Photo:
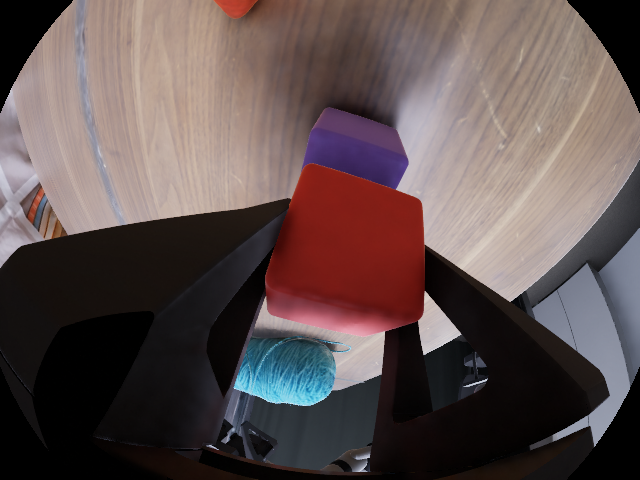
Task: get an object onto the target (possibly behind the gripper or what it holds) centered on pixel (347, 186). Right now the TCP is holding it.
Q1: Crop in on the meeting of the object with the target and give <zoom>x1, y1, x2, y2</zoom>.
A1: <zoom>180, 40, 510, 370</zoom>
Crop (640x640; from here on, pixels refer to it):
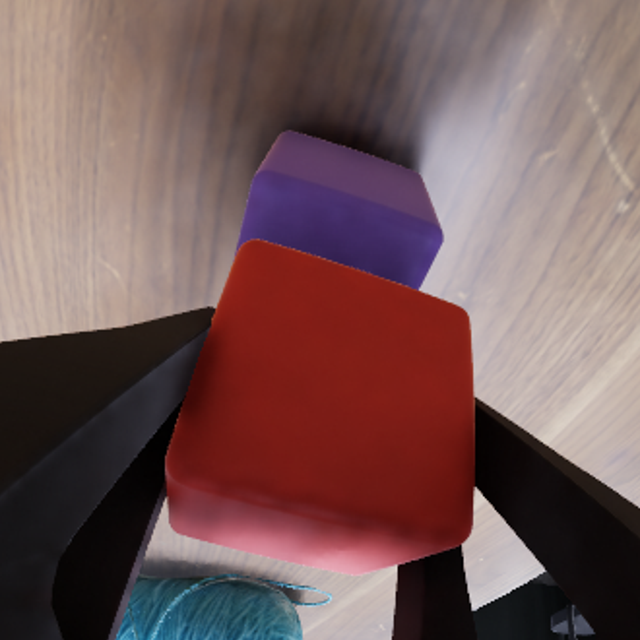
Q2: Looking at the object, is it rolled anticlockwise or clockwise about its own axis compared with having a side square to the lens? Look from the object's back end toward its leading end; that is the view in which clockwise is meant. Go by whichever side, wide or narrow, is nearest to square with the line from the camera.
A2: Clockwise
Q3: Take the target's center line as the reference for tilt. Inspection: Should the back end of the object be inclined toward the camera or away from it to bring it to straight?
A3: The back end should be inclined 14° toward the camera.
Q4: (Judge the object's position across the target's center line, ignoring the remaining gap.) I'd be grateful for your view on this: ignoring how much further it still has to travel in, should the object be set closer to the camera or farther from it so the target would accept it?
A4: closer
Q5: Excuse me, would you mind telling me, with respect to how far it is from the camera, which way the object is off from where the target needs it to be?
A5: Too far from the camera
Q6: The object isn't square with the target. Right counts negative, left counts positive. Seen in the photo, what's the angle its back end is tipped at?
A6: 3°
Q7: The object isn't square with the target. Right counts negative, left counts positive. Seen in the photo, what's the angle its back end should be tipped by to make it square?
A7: -3°
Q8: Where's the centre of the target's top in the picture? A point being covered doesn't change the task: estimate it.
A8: (324, 284)
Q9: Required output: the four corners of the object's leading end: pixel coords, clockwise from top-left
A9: (246, 229), (472, 305), (382, 406), (219, 359)
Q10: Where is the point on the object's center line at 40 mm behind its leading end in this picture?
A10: (293, 534)
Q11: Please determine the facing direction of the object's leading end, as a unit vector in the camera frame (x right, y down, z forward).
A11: [0.20, -0.84, 0.50]
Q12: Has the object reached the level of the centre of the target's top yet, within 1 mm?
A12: No
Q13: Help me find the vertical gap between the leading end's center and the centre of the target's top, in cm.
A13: 1.4 cm
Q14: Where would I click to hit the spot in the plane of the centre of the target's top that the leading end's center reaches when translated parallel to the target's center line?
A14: (333, 295)
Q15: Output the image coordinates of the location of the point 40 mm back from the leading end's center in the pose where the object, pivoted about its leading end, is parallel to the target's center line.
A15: (309, 513)
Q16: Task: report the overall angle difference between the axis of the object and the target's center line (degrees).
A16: 14°
